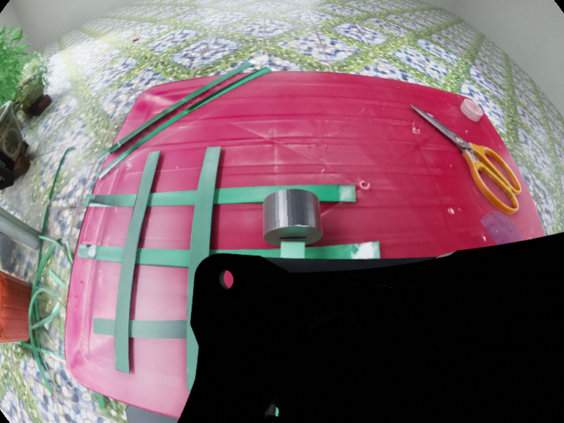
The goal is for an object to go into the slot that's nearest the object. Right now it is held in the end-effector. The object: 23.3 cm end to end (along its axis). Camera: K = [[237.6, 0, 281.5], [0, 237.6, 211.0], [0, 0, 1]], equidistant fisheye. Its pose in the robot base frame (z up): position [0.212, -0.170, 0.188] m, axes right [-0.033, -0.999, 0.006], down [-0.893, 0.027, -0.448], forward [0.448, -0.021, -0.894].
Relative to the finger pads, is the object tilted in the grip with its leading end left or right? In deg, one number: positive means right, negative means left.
0
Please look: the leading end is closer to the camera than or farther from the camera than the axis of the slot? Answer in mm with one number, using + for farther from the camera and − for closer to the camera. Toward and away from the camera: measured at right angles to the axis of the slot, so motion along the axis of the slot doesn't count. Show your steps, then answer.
Leading end at (293, 241), slot at (293, 237)
Gap along the axis ≈ 4.5 mm
Pushed straight in, it lands at (292, 235)
Its miss has a component of 2.1 px closer to the camera
Scale that way ≈ 0.51 px/mm
Offset = 2.1 / 0.51 = 4.1 mm
Final answer: -4.1
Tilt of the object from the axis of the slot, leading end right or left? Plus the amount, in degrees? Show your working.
Leading end at (293, 241)
10 mm back along its center line: (292, 256)
If it were straight, that would be at (293, 256)
The difference has a component of 1.0 px left
At about 1.53 px/mm, that's 1.0 / 1.53 = 0.7 mm
Its back end leans asin(0.7 / 10) = 4° that way, so its leading end points right
Final answer: 4° right
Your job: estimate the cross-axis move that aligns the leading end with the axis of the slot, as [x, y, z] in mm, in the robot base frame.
[0.0, -0.5, -4.0]
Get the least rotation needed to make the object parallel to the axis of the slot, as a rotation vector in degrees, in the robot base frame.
[0, 1, 4]
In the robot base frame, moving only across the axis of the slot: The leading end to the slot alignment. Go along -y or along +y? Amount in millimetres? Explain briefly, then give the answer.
Move right ≈ 0.2 mm, along [0.00, -1.00, 0.07]
Move farther from the camera ≈ 4.0 mm, along [0.00, -0.07, -1.00]
y: 0.2 × -1.0 + 4.0 × -0.07 = -0.5 mm
Final answer: 0.5 mm -y
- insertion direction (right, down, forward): [-0.03, -0.89, 0.45]
